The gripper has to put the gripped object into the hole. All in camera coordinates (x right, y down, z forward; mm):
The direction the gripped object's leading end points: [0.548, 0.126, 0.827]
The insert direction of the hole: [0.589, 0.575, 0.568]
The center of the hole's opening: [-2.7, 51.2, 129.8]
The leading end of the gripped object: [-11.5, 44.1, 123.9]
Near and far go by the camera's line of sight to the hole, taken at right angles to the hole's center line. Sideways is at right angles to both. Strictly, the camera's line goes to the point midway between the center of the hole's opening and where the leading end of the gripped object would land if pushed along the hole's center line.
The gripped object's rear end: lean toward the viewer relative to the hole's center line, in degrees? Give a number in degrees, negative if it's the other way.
16
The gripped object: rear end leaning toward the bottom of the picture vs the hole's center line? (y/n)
yes
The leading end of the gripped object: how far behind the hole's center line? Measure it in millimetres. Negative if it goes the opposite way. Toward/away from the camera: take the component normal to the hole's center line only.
2
